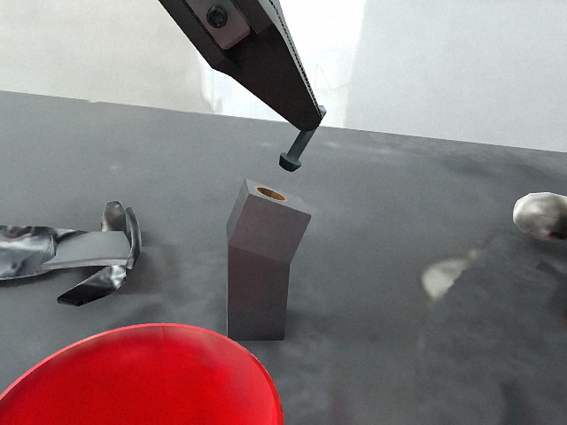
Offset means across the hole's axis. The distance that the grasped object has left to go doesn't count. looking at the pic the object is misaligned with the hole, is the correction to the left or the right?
to the left
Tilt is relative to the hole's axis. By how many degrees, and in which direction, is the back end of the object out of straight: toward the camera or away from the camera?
9°, toward the camera
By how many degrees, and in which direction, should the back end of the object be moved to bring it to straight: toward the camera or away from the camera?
9°, away from the camera
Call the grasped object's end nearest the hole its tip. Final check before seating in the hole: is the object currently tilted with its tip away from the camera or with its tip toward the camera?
It is tilted with its tip 9° away from the camera.
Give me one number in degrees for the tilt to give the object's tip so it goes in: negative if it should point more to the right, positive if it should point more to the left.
-7°
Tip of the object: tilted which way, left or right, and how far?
7° to the left
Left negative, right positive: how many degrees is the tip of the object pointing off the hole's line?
-7°
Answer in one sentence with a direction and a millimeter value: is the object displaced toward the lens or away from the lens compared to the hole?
It is displaced 4.6 mm away from the lens.
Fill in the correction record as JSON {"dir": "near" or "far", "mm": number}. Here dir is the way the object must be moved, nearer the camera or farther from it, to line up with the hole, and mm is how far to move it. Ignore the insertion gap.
{"dir": "near", "mm": 4.6}
